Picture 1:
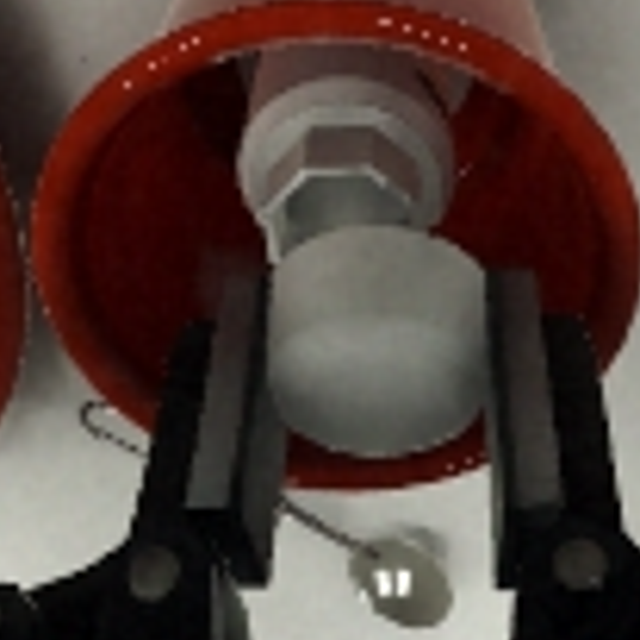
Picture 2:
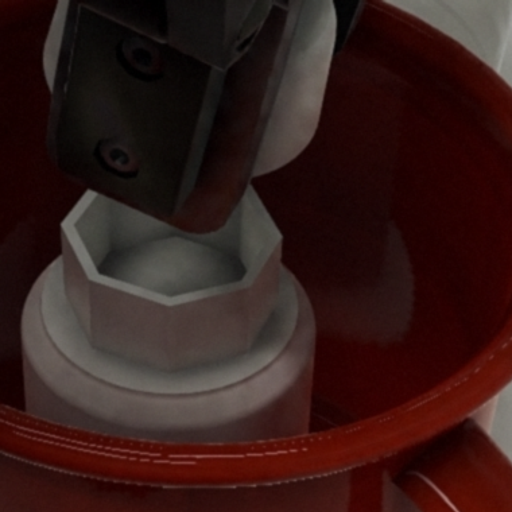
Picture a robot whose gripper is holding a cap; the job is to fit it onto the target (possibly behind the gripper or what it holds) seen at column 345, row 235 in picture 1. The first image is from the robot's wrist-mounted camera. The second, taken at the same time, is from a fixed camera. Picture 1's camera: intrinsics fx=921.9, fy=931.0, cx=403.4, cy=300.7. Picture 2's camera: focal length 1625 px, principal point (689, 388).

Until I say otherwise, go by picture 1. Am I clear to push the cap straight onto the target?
Not yet. Tilt the cap's tail end 11 deg nearer to the camera, pivoting on its leading end. Move the cap 5.5 mm to the left and 1.9 mm further from the camera. Then guide it straight on.
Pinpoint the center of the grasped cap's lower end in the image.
(379, 306)
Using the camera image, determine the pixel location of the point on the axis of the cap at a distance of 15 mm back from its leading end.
(376, 395)
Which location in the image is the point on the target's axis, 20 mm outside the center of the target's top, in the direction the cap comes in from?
(339, 318)
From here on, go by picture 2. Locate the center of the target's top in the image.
(175, 229)
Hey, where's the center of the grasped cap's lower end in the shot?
(186, 79)
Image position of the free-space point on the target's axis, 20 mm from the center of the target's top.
(176, 104)
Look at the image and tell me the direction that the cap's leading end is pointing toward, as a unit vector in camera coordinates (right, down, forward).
[-0.40, 0.57, 0.71]
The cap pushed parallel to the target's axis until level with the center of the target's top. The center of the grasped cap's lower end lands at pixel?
(184, 198)
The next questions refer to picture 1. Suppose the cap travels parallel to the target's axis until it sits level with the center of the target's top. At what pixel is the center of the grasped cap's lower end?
(380, 227)
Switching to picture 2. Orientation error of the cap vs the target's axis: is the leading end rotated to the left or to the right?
left
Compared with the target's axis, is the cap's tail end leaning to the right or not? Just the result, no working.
yes
